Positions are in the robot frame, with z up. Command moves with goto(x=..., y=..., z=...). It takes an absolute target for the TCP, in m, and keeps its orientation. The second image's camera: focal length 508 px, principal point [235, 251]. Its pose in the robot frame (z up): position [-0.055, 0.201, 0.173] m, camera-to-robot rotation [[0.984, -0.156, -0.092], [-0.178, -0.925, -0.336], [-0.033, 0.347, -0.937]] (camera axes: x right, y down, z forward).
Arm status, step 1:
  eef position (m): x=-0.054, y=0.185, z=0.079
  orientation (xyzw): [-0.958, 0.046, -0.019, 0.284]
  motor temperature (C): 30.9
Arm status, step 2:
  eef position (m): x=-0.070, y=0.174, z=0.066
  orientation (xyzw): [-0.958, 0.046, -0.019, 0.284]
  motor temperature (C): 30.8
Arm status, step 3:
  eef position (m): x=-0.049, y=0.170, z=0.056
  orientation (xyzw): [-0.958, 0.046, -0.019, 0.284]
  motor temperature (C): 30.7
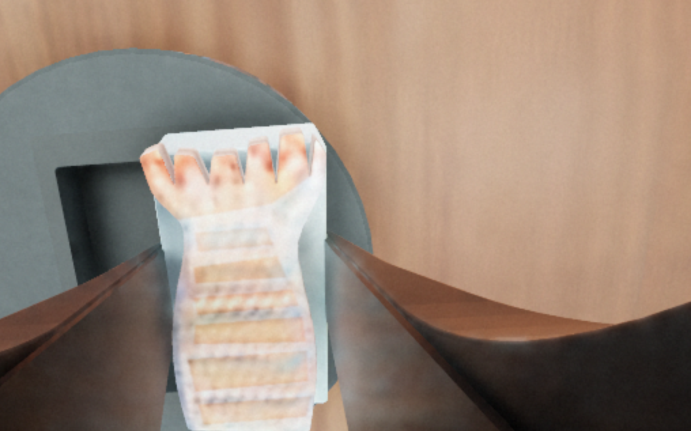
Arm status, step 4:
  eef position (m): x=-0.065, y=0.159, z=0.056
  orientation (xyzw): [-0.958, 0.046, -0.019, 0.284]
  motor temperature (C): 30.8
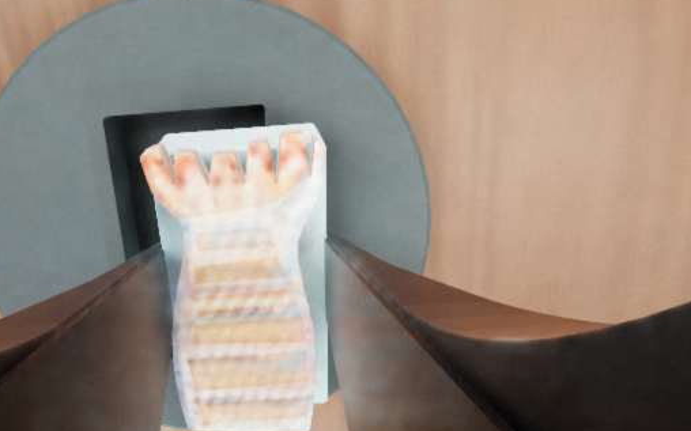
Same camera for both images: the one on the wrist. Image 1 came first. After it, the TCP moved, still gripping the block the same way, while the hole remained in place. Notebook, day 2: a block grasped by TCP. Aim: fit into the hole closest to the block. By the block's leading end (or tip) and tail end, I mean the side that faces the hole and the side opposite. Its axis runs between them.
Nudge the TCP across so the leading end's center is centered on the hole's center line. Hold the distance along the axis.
goto(x=-0.079, y=0.162, z=0.056)
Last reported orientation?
[-0.958, 0.046, -0.019, 0.284]
